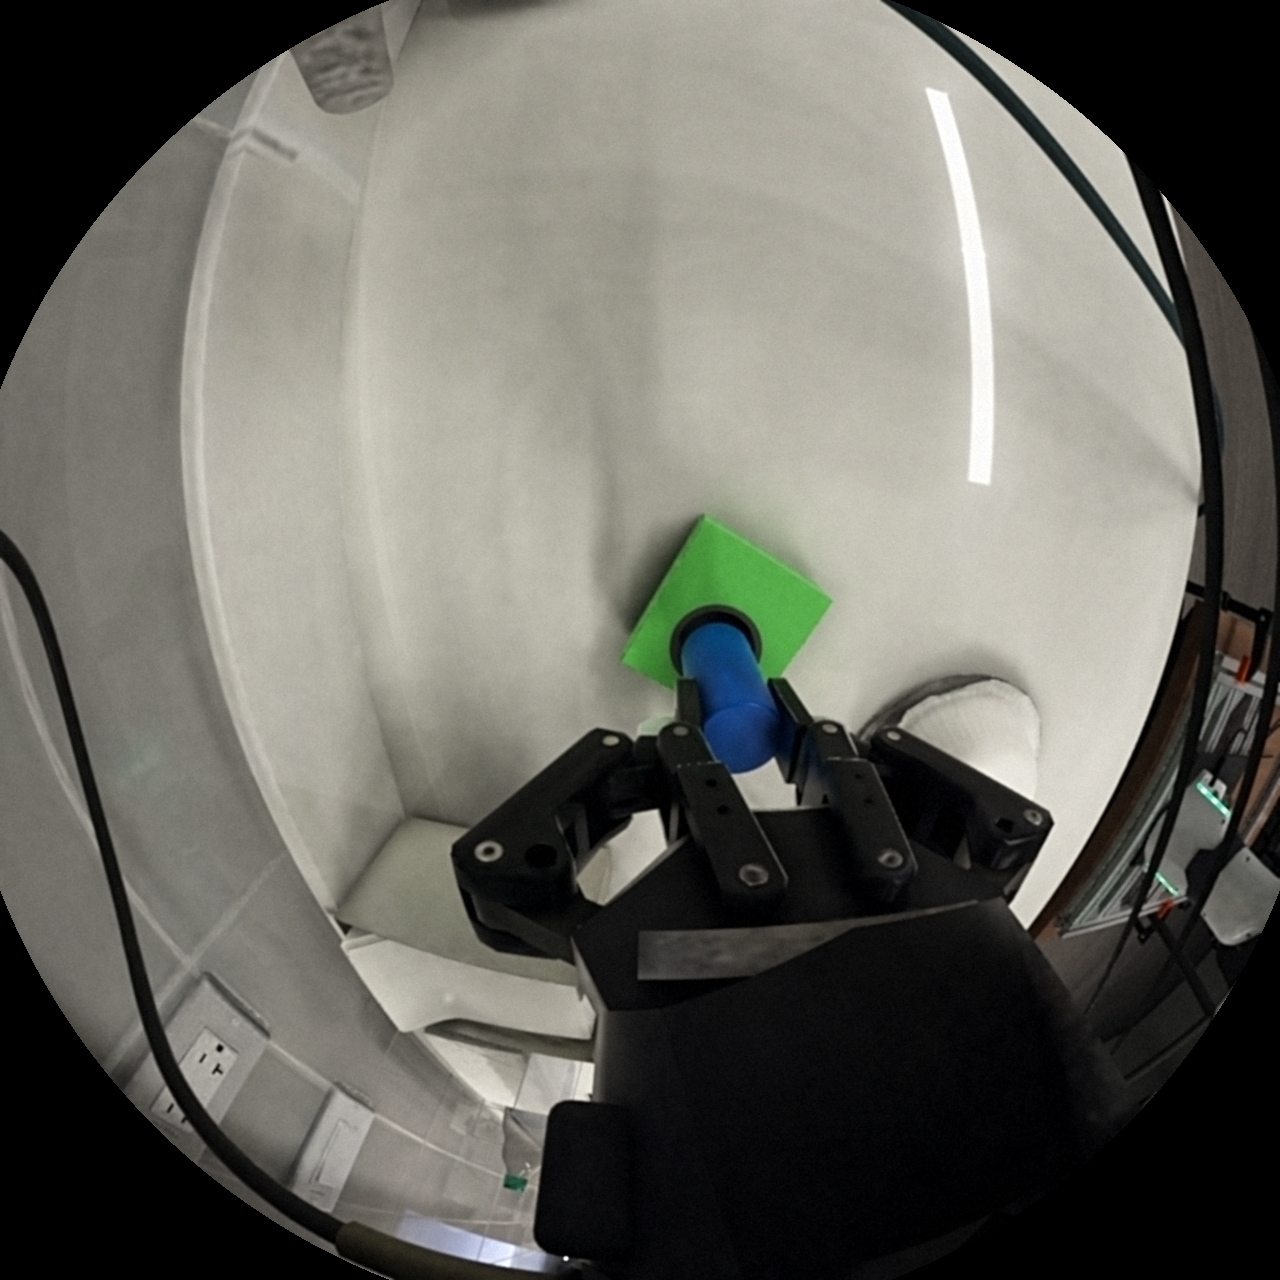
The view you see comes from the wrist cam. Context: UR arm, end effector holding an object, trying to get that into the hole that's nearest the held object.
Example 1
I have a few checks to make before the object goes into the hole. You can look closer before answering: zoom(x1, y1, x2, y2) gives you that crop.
zoom(580, 540, 790, 750)
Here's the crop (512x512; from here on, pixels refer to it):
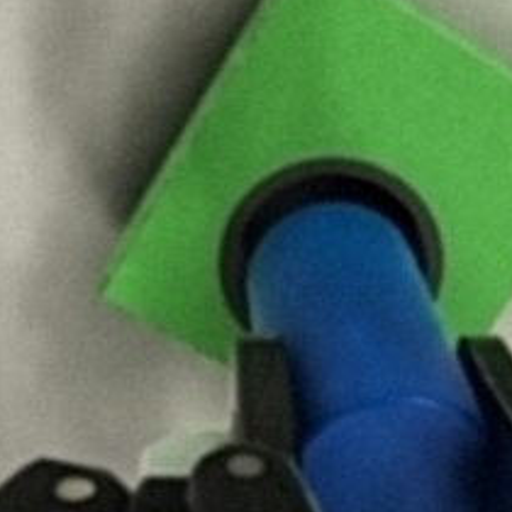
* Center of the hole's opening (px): [331, 266]
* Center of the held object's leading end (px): [330, 277]
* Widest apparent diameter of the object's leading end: 167 px
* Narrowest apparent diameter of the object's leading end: 146 px
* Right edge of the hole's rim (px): [427, 258]
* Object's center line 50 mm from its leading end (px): [377, 443]
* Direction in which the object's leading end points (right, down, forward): [0.01, -0.43, 0.90]
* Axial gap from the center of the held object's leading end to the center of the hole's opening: 5.2 mm
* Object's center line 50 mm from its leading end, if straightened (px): [340, 415]
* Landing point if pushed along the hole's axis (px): [329, 266]
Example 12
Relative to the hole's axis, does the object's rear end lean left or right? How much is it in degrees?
Right, 6 degrees
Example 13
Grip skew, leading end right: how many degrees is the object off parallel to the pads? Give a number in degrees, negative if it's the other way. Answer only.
-1
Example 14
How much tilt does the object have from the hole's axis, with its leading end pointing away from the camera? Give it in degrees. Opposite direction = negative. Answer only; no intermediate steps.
-6
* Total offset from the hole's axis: 0.3 mm
